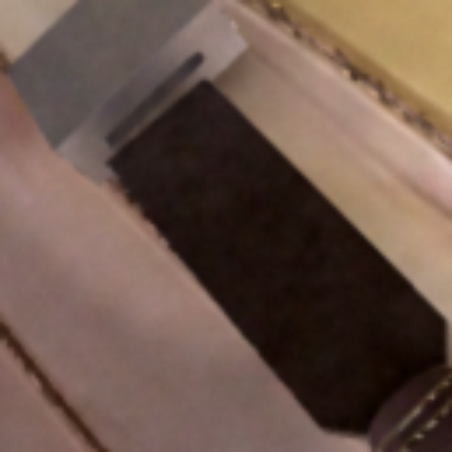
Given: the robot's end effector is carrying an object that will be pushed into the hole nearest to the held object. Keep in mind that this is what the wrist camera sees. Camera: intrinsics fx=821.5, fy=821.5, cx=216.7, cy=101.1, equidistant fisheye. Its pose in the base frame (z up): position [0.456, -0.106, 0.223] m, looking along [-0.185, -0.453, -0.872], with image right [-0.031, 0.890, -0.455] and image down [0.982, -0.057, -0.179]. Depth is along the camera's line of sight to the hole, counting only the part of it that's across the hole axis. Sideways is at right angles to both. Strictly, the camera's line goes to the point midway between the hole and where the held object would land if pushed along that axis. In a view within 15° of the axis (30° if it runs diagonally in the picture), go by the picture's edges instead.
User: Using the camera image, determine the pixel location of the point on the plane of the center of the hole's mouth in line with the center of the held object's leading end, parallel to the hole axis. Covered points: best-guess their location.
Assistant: x=149, y=113
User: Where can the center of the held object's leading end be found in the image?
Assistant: x=155, y=120
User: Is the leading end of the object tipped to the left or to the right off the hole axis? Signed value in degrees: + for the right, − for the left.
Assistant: -1
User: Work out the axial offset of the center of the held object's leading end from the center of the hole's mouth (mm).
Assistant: 4.1 mm
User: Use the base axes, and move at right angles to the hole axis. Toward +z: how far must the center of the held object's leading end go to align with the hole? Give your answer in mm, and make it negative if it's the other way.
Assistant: 1.4
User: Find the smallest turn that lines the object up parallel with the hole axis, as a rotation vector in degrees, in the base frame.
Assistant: [0, 0, -1]
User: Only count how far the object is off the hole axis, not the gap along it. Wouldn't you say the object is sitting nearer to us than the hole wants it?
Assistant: No
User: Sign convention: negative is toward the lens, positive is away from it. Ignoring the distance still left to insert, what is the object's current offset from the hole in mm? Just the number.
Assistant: 2.7
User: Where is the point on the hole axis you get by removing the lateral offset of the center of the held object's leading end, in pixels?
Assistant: x=160, y=107
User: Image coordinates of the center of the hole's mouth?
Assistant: x=154, y=99
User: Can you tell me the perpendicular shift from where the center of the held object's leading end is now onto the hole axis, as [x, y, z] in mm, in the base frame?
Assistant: [-3.5, 2.2, 1.4]
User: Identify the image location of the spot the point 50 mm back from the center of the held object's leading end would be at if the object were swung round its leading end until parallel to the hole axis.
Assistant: x=243, y=224
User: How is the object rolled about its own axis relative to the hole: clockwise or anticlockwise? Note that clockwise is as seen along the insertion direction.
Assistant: clockwise
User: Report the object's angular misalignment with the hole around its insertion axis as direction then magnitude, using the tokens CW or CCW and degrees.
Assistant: CW 5
